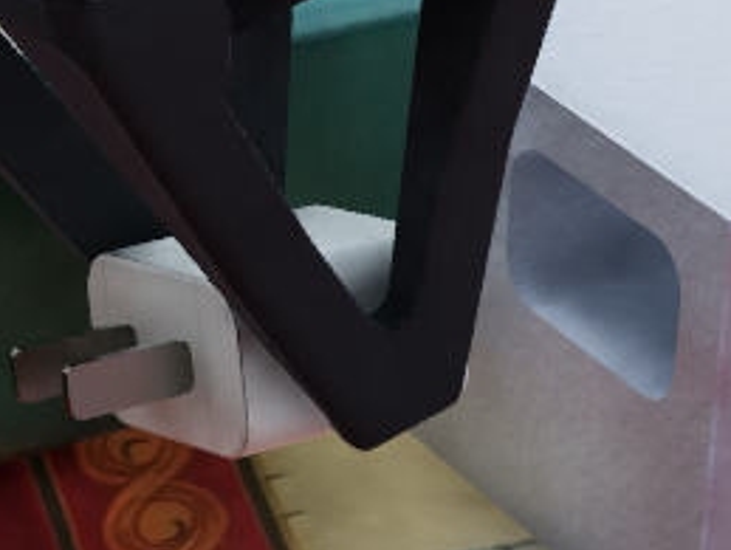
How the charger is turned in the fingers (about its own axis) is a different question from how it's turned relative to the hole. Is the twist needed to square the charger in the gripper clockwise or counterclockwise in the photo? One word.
clockwise
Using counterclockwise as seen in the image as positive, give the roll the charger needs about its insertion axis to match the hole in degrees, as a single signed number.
-18
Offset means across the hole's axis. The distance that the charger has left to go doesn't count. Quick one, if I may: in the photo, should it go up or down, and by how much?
Down, 3.2 mm
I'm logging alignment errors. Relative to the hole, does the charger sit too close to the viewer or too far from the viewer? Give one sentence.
It sits too far from the viewer.
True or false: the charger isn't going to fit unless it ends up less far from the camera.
True
